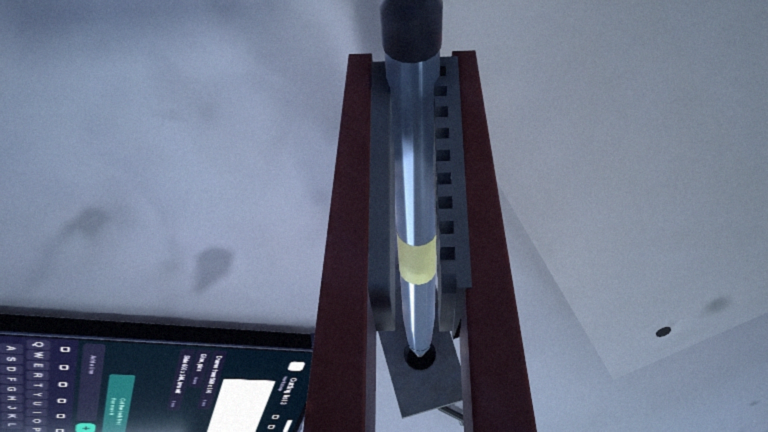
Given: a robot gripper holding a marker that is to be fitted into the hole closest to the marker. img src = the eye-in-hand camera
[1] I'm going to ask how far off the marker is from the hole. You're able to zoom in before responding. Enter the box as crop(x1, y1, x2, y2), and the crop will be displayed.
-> crop(370, 300, 470, 400)
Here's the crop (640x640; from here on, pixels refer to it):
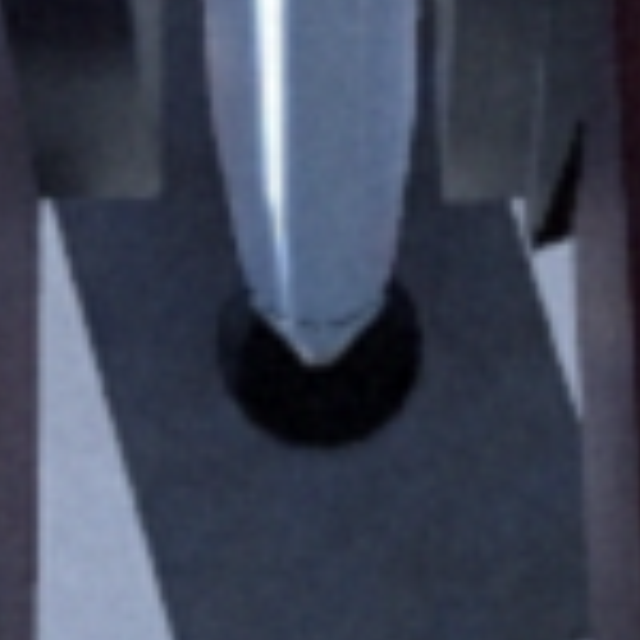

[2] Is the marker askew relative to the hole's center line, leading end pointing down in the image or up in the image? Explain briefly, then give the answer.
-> Leading end at (319, 342)
30 mm back along its center line: (311, 56)
If it were straight, that would be at (309, 302)
The difference has a component of 249.7 px up in the image
At about 24.77 px/mm, that's 249.7 / 24.77 = 10.1 mm
Its tail end leans asin(10.1 / 30) = 20° that way, so its leading end points down in the image
=> Down
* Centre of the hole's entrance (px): (318, 343)
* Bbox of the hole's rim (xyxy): [215, 238, 422, 449]
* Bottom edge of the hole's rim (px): (320, 449)
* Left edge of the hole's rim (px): (215, 343)

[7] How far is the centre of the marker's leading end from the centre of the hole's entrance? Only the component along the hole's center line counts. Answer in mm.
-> Hard to tell from nearly end-on: probably 0 to 19 mm. A look from the side would settle it.
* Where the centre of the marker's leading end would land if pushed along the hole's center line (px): (320, 345)
